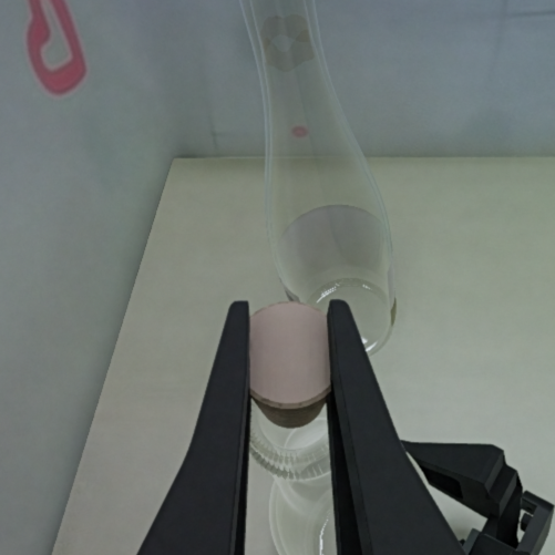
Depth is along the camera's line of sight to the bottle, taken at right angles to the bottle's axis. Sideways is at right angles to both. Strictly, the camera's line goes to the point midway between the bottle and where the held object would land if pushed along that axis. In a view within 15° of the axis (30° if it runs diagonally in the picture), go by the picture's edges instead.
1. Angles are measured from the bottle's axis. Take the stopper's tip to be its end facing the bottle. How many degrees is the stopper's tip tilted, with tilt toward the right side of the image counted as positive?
-6°

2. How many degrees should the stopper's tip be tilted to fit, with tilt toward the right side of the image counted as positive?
6°

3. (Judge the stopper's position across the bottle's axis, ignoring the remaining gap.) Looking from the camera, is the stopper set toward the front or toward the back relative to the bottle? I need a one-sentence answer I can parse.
It is set toward the back.

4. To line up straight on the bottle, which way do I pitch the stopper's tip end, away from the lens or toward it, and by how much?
Toward the lens, 8°

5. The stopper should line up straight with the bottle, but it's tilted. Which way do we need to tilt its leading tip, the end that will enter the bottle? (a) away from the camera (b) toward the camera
b
